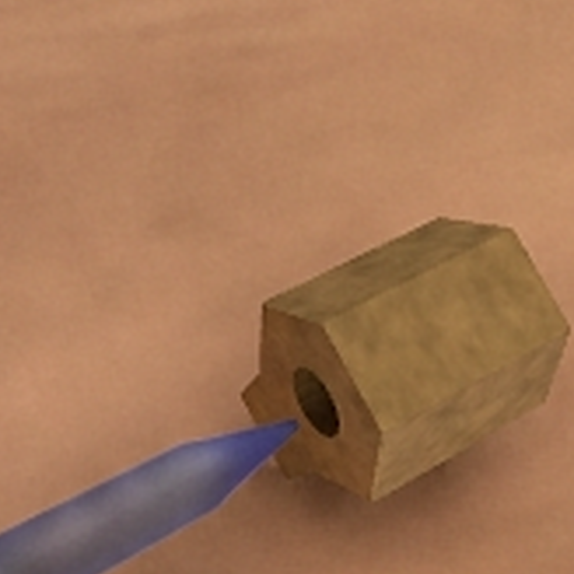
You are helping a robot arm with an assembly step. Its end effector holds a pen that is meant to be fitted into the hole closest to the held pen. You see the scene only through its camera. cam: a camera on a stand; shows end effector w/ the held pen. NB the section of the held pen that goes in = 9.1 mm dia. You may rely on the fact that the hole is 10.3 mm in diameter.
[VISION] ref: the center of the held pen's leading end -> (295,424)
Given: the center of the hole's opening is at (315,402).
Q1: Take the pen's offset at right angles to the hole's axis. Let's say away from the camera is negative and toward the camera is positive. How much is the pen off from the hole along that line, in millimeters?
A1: +4 mm
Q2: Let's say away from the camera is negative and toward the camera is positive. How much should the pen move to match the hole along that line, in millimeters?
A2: -4 mm
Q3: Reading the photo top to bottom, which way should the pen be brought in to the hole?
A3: Toward the top
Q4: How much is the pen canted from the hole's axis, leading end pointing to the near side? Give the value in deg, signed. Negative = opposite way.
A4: -8
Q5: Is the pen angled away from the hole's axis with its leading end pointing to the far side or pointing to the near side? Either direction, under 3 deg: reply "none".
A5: Far side
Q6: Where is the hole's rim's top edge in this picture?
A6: (296,367)
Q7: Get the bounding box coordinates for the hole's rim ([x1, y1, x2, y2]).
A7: [292, 366, 339, 438]
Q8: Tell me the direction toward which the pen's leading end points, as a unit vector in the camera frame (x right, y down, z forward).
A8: [0.79, -0.40, 0.46]
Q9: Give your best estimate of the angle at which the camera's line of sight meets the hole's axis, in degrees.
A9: 66 deg
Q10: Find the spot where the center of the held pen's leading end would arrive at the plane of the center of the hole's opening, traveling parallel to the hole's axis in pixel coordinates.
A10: (331,405)
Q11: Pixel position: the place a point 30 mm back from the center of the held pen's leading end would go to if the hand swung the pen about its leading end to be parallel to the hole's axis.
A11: (89,534)
